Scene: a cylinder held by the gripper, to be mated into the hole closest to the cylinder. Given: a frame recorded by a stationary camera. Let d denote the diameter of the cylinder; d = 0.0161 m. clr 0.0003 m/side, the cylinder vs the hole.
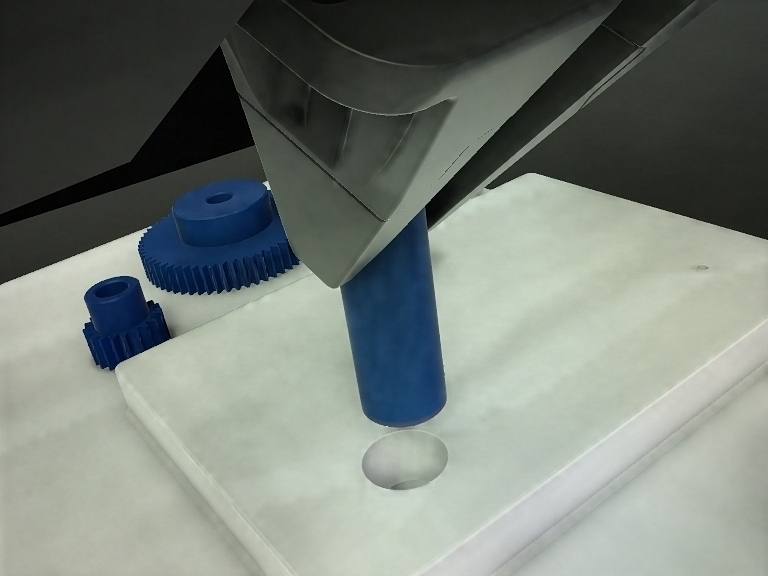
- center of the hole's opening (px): (404, 458)
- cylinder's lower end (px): (404, 402)
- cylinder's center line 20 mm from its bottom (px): (390, 310)
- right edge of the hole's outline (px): (447, 450)
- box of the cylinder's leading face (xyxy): [362, 377, 447, 429]
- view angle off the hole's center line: 49 degrees
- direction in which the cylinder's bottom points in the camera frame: [0.13, 0.87, 0.47]
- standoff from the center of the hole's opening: 12.8 mm
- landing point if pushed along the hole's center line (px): (413, 453)
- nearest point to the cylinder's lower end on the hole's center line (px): (395, 406)
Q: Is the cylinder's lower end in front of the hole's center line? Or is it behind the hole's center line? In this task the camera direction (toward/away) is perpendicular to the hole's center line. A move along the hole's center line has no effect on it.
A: behind
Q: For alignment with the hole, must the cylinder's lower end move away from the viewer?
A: no
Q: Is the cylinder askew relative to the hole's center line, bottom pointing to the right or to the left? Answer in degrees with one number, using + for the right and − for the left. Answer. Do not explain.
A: -1
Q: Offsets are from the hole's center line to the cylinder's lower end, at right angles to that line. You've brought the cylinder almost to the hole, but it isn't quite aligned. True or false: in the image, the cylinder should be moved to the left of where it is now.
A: True
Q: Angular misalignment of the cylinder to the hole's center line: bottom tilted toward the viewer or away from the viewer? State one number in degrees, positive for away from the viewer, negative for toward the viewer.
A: -1
